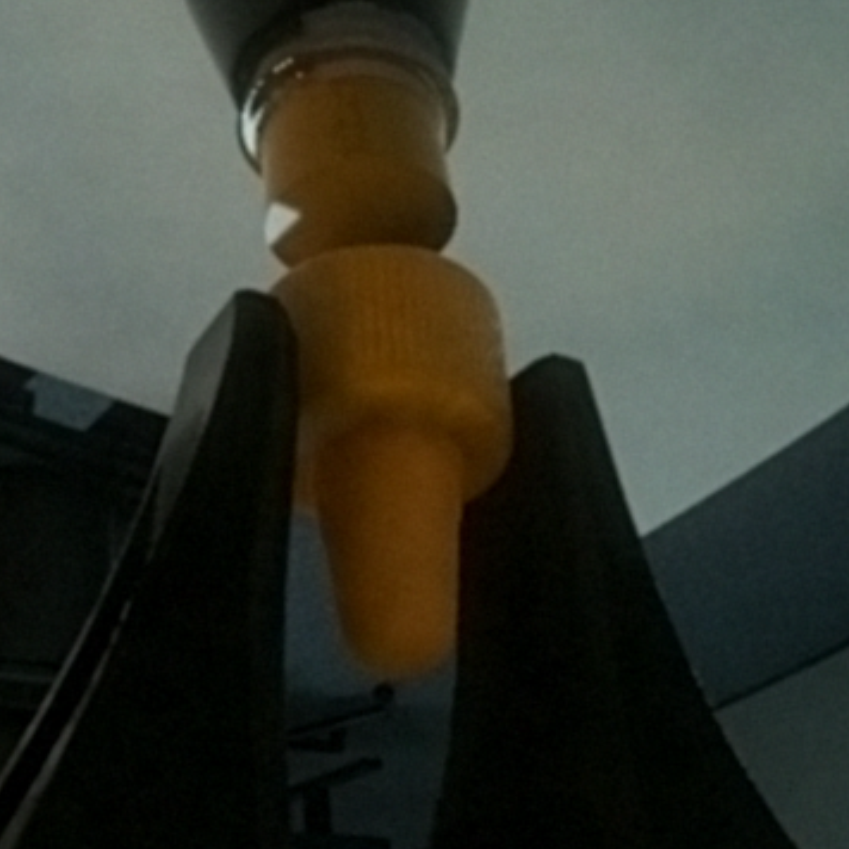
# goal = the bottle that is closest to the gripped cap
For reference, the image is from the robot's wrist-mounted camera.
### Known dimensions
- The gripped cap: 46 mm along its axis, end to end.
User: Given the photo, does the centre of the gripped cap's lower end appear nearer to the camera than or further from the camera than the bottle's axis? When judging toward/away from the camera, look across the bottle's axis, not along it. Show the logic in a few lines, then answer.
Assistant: Leading end at [375, 330], bottle at [362, 226]
Gap along the axis ≈ 13.6 mm
Pushed straight on, it lands at [364, 248]
Its miss has a component of 22.5 px further from the camera
Scale that way ≈ 4.97 px/mm
Offset = 22.5 / 4.97 = 4.5 mm
Answer: further
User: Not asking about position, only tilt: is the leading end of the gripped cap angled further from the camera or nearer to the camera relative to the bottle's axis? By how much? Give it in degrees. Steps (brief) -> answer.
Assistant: If it were straight, the gripped cap would be seen about 54° from end-on
It's seen about 50° from end-on
Its tail end leans 54 - 50 = 4° nearer to the camera, so its leading end points further from the camera
Answer: further, 4 degrees
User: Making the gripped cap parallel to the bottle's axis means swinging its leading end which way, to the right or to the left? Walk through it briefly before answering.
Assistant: Leading end at [375, 330]
30 mm back along its center line: [391, 537]
If it were straight, that would be at [404, 545]
The difference has a component of 11.9 px to the left
At about 9.2 px/mm, that's 11.9 / 9.2 = 1.3 mm
Its tail end leans asin(1.3 / 30) = 2° that way, so its leading end points to the right
Answer: left
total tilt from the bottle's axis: 5 degrees
